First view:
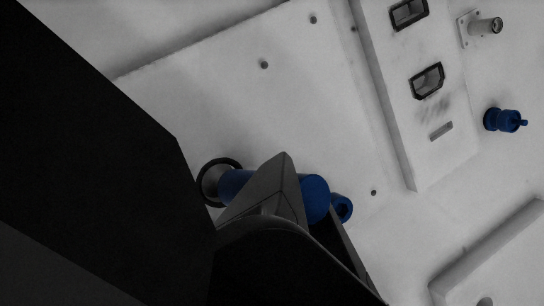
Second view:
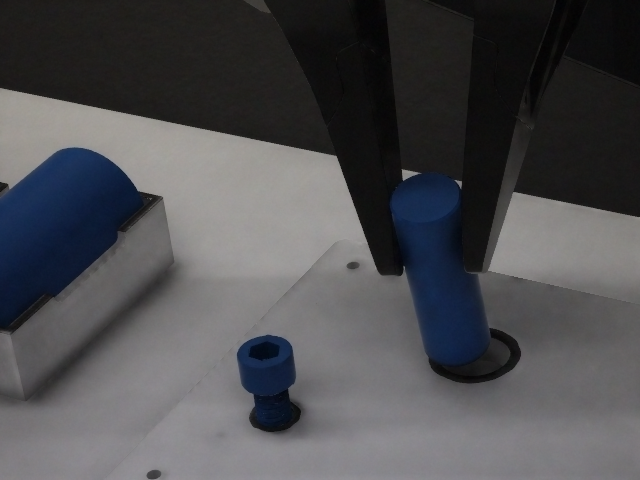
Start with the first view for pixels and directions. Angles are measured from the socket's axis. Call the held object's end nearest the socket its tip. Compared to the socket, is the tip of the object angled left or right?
Left.

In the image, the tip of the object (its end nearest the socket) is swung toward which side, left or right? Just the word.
left

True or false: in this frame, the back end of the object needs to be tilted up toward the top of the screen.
False

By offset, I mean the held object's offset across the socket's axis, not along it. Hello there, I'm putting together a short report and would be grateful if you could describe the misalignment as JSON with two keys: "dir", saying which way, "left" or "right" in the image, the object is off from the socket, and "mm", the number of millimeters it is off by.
{"dir": "right", "mm": 4}

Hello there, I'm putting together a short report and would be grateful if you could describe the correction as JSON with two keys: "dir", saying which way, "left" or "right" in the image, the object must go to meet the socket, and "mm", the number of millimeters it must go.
{"dir": "left", "mm": 4}

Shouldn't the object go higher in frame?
Yes
